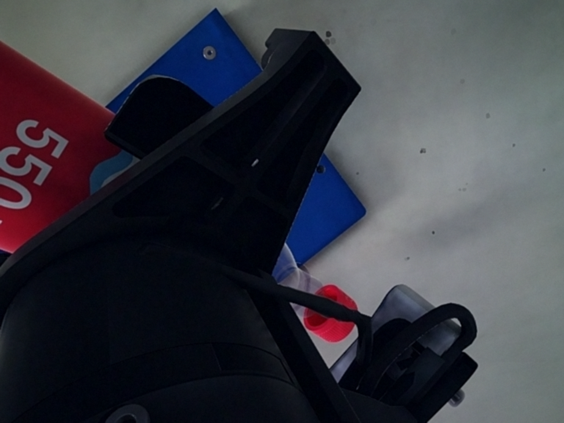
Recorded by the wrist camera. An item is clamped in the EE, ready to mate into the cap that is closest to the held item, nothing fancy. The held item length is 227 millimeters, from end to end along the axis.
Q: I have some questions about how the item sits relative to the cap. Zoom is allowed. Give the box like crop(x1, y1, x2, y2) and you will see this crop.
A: crop(250, 250, 350, 350)
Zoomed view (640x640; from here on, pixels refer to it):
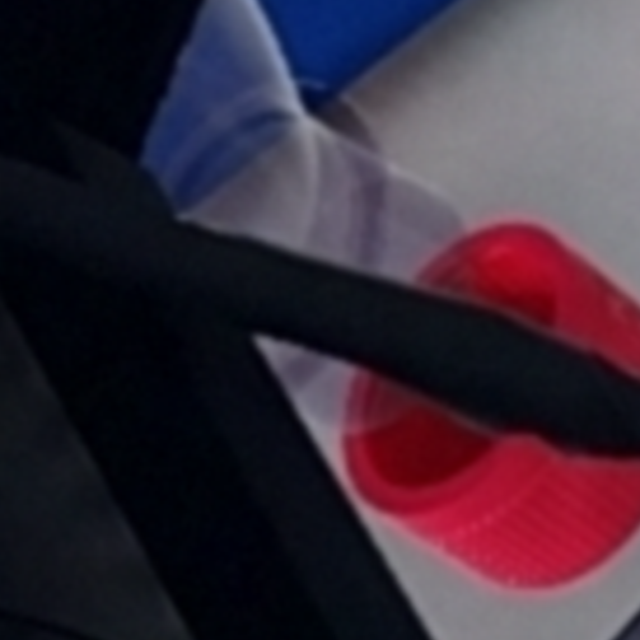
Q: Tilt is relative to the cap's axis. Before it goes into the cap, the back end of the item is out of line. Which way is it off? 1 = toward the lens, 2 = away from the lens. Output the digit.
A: 1
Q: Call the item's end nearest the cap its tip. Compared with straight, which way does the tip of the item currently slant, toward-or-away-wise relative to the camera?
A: Away from the camera
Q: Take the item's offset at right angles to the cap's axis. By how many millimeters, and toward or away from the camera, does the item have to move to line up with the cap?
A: 1.7 mm toward the camera.
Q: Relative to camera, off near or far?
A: Far
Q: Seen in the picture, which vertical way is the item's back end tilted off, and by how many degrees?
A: Down, 6.9°
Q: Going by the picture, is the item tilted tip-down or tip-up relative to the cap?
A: tip-up
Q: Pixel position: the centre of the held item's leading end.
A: (370, 302)
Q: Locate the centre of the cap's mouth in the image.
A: (456, 363)
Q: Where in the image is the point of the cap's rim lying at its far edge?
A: (397, 321)
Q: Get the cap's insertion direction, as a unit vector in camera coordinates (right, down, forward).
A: [0.73, 0.59, 0.33]
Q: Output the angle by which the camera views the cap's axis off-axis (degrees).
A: 56.3 deg
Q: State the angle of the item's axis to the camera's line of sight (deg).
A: 45.3 deg
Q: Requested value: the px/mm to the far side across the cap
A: 5.9
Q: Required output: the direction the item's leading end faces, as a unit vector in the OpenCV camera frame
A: [0.69, 0.46, 0.56]
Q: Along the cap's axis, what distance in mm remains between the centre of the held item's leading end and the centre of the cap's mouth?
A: 10.7 mm
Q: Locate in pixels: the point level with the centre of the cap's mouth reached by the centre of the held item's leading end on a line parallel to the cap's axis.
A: (447, 358)
